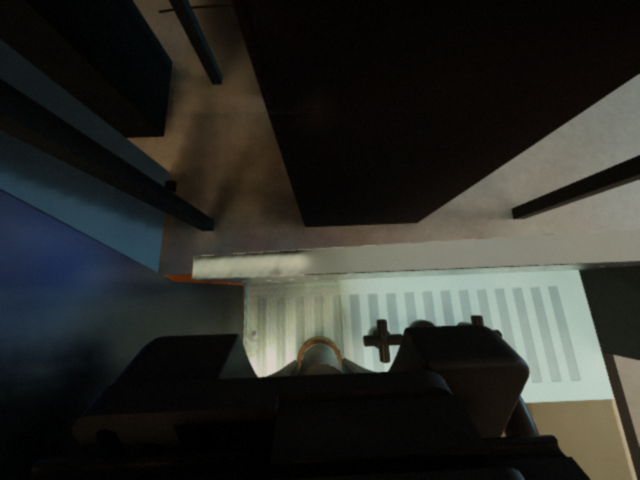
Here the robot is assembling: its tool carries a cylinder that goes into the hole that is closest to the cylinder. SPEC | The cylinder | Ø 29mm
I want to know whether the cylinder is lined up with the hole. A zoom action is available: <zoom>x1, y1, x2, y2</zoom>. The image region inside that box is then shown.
<zoom>260, 310, 360, 410</zoom>
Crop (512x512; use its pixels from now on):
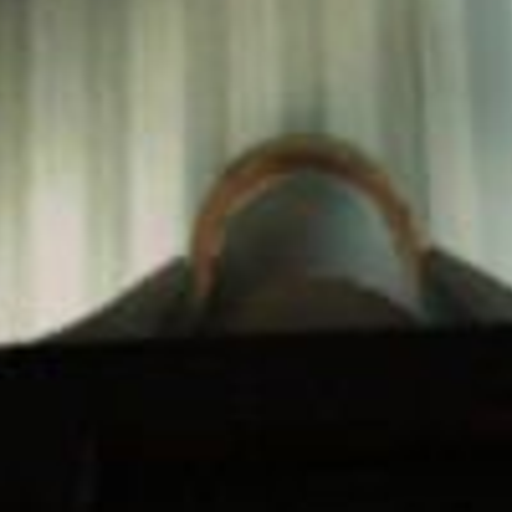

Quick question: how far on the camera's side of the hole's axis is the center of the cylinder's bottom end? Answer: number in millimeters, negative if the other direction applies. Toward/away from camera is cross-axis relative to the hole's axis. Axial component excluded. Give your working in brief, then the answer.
Leading end at [305, 269], hole at [304, 276]
Gap along the axis ≈ 5.2 mm
Pushed straight in, it lands at [304, 260]
Its miss has a component of 15.9 px towards the camera
Scale that way ≈ 6.4 px/mm
Offset = 15.9 / 6.4 = 2.5 mm
=> 2.5

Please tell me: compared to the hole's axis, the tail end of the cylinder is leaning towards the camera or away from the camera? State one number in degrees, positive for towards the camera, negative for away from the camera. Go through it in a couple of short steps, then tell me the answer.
If it were straight, the cylinder would be seen about 16° from end-on
It's seen about 10° from end-on
Its tail end leans 16 - 10 = 6° towards the camera, so its leading end points away from the camera
=> 6
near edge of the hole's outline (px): [303, 172]
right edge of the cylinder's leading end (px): [392, 268]
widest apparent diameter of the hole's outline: 210 px
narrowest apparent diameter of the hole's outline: 190 px
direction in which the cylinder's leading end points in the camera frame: [-0.01, 0.32, 0.95]
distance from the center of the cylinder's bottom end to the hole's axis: 2.5 mm
